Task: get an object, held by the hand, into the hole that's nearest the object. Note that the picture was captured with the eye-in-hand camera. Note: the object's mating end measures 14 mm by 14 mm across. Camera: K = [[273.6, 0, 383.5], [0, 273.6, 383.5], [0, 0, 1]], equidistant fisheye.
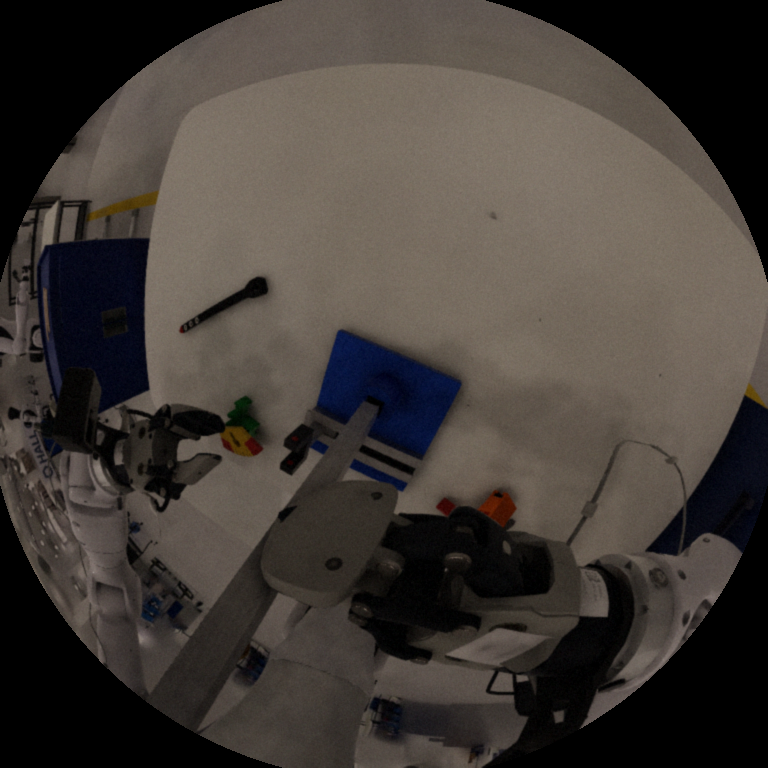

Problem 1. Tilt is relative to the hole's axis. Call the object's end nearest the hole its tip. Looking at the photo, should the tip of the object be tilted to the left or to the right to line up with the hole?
To the right.
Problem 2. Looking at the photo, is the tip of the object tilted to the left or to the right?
To the left.
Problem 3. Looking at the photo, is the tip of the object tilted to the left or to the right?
To the left.
